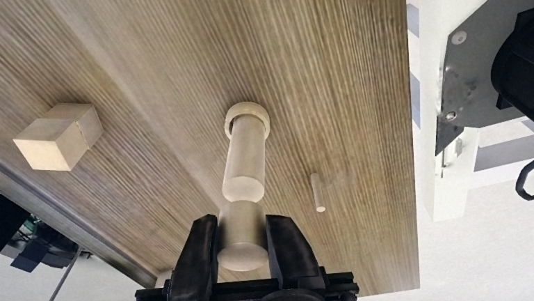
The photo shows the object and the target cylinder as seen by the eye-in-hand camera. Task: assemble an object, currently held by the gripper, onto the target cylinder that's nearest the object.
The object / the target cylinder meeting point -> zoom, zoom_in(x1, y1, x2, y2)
zoom_in(170, 150, 320, 300)
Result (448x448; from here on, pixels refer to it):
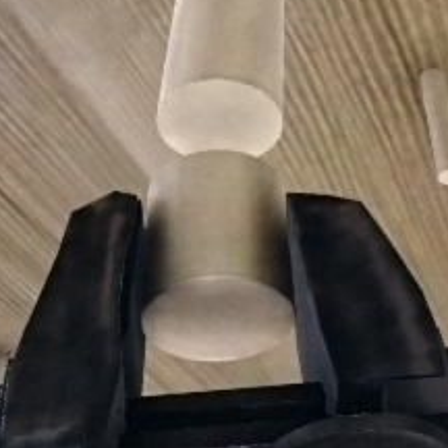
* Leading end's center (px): [216, 194]
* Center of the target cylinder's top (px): [220, 124]
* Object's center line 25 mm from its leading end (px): [218, 303]
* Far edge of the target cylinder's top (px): [216, 164]
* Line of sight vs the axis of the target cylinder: 49°
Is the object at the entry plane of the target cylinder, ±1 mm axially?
No
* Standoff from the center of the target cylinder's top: 18.3 mm
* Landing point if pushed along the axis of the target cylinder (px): [221, 129]
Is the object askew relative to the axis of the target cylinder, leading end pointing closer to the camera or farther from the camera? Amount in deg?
Farther, 1°
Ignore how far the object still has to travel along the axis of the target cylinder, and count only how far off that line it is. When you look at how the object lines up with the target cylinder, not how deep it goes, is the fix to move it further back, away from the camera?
No
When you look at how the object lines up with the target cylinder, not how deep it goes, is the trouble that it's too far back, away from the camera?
Yes
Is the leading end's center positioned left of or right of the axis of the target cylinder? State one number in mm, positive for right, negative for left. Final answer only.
0.5
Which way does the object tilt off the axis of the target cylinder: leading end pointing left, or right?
Left
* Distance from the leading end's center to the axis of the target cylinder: 1.8 mm
